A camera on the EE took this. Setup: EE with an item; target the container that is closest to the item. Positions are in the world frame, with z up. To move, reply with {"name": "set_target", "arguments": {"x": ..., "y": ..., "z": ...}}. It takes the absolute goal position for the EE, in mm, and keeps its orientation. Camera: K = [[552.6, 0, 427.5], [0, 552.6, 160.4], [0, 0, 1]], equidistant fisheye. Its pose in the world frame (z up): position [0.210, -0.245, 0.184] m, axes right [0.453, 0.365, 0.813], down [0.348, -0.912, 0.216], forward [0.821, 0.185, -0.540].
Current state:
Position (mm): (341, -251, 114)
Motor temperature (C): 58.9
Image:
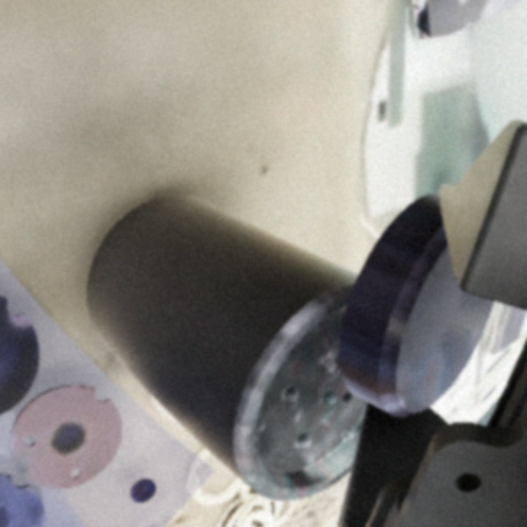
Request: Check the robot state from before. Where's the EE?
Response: (341, -251, 114)
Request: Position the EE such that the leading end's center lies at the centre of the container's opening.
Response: {"name": "set_target", "arguments": {"x": 346, "y": -287, "z": 102}}
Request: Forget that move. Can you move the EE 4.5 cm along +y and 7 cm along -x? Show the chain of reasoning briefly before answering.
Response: Now at (341, -251, 114)
Move by (-70, 45, 0)
x: 341 - 70 = 271
y: -251 + 45 = -206
z: 114 + 0 = 114
Answer: {"name": "set_target", "arguments": {"x": 271, "y": -206, "z": 114}}
